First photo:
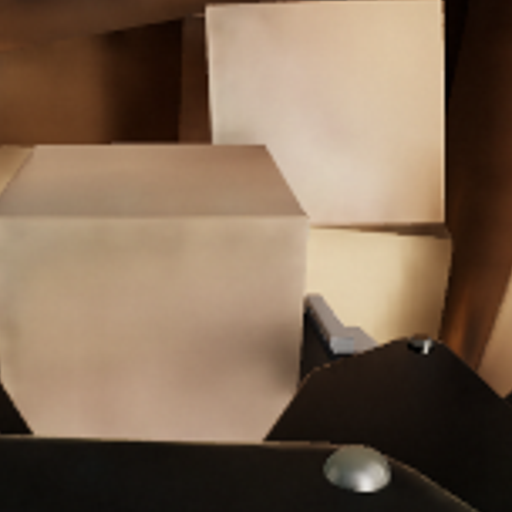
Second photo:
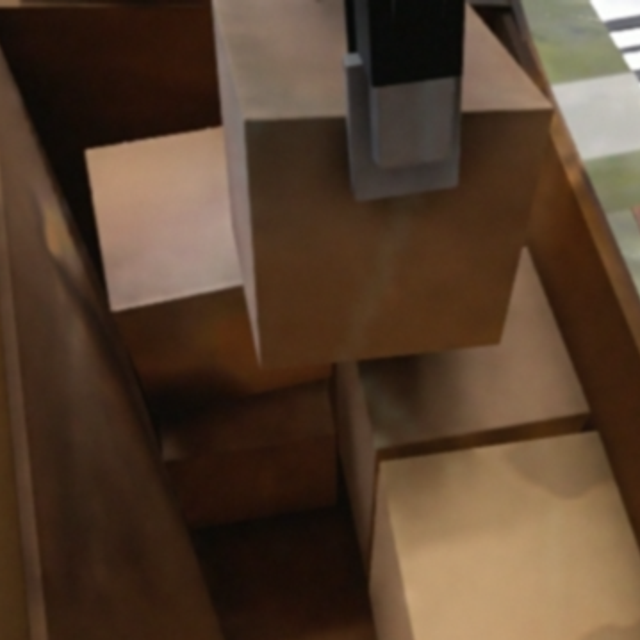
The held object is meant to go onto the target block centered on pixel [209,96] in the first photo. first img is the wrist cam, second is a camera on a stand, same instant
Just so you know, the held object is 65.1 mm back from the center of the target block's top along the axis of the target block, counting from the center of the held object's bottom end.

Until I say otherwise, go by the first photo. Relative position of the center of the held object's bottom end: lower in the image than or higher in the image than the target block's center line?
Lower

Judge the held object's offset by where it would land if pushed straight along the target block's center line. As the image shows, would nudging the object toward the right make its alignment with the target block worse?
No

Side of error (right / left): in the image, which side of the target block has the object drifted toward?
Left

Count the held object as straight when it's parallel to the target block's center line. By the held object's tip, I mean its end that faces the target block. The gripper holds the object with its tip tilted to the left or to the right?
The tip is tilted to the left.

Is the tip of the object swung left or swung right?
It's swung left.

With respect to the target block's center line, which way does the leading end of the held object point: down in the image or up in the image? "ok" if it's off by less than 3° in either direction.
Up

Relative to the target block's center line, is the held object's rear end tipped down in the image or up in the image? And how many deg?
Down, 6.3°

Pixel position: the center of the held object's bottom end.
(152, 249)

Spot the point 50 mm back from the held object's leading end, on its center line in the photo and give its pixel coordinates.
(155, 347)

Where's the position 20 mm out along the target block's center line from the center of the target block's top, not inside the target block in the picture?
(198, 102)

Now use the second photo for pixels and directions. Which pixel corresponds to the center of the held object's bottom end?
(357, 282)

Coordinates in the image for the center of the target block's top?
(247, 421)

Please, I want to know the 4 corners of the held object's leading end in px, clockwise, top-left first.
(231, 225), (433, 214), (502, 348), (260, 371)

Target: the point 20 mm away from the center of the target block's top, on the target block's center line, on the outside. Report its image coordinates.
(240, 388)

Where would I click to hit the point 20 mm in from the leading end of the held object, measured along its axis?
(363, 212)

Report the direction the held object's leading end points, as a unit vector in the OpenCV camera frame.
[-0.08, 0.69, 0.72]

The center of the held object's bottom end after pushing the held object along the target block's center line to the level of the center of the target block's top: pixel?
(355, 411)

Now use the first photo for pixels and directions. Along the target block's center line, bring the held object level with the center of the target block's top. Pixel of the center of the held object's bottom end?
(197, 197)

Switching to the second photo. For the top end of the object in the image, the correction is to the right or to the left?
left

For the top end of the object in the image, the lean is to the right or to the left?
right
